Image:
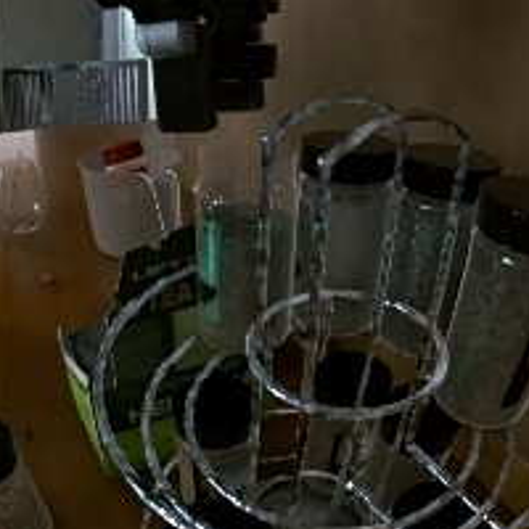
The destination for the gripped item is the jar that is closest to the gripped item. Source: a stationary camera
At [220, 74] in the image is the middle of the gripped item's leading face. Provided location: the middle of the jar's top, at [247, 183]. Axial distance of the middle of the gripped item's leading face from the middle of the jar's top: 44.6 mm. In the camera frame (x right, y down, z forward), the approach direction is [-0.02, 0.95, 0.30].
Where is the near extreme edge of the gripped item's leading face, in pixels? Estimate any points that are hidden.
[218, 80]

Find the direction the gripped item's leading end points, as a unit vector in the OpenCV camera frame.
[-0.03, 0.95, 0.30]

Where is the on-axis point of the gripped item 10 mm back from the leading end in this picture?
[220, 48]

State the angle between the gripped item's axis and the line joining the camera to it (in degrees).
84°

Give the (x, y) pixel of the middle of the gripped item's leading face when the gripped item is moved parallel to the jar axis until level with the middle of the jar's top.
[219, 181]

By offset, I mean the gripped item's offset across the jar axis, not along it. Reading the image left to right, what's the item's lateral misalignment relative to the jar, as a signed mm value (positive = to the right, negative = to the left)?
-11.3 mm

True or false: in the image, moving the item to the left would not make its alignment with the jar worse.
False

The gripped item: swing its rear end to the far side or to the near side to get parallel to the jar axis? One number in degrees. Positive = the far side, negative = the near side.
0

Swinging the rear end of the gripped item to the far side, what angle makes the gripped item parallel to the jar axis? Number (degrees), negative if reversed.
0

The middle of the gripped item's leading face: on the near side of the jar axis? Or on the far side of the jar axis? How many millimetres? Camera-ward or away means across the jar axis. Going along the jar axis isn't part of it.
Hard to tell from this view: probably between 3.0 mm to the near side and 11.0 mm to the far side. A closer look or another angle would help.
